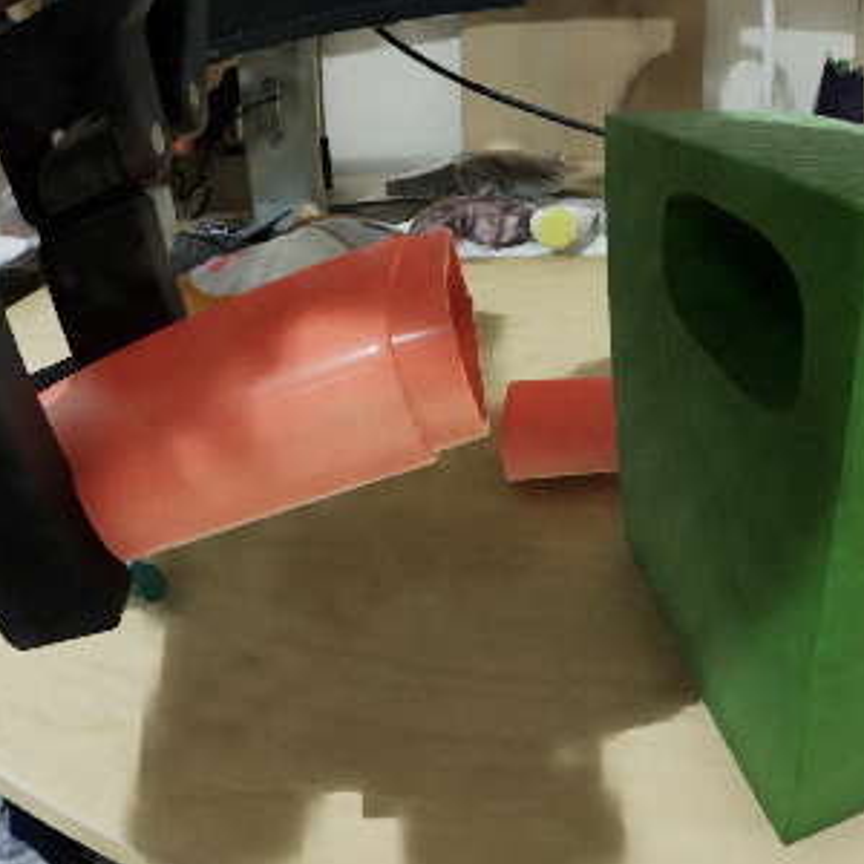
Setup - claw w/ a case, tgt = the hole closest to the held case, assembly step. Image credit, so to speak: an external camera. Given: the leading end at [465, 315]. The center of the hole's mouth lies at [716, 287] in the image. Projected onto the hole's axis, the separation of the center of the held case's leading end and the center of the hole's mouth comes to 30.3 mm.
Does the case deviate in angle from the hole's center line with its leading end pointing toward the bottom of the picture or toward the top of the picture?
up
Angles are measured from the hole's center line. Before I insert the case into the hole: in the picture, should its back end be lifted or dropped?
Lifted
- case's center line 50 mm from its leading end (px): [136, 436]
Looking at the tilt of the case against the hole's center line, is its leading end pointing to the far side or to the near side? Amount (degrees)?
near side, 4°
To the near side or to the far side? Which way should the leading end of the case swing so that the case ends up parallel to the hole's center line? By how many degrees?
far side, 4°
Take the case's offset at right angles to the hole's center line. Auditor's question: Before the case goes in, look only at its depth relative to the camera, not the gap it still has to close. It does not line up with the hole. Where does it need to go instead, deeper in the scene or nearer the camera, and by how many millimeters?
Nearer the camera, 7.1 mm
